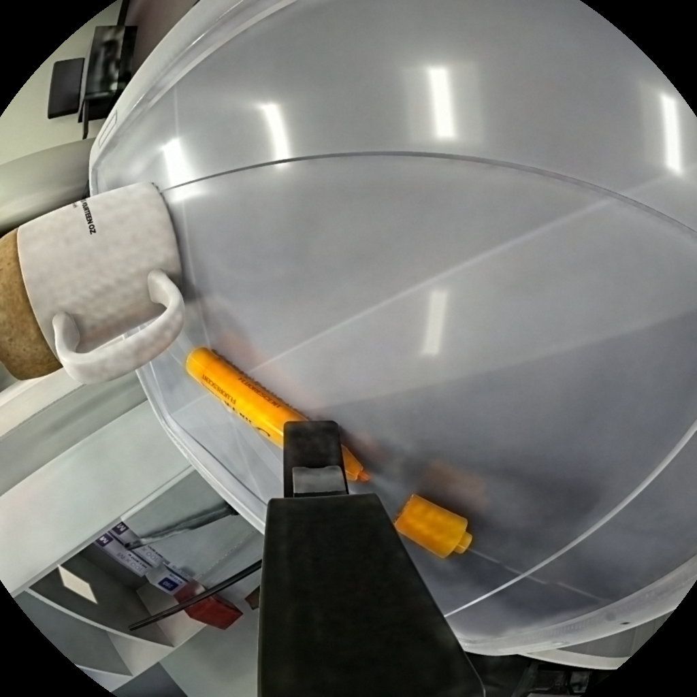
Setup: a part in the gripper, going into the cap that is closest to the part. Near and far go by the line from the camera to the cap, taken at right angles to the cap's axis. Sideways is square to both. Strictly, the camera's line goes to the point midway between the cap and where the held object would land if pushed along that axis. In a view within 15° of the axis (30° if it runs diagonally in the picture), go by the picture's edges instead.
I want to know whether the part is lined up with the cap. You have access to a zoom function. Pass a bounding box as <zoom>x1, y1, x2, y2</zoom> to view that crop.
<zoom>330, 430, 440, 540</zoom>
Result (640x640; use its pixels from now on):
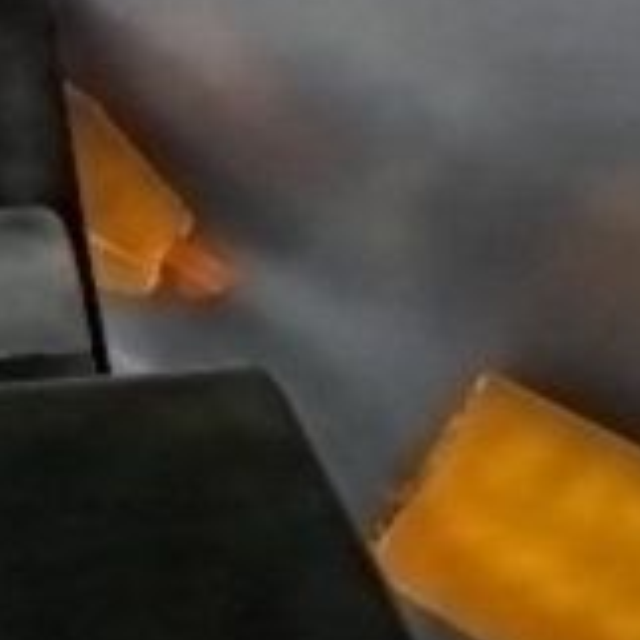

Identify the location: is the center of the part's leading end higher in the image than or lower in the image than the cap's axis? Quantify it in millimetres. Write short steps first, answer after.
Leading end at (229, 289), cap at (424, 468)
Gap along the axis ≈ 18.4 mm
Pushed straight in, it lands at (454, 424)
Its miss has a component of 53.0 px toward the top of the picture
Scale that way ≈ 14.49 px/mm
Offset = 53.0 / 14.49 = 3.7 mm
So: Higher, 3.7 mm

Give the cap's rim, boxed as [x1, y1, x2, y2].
[369, 385, 478, 550]

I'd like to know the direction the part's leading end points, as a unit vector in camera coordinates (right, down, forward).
[0.83, 0.40, -0.39]

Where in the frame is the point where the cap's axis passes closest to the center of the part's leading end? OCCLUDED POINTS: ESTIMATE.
(200, 332)
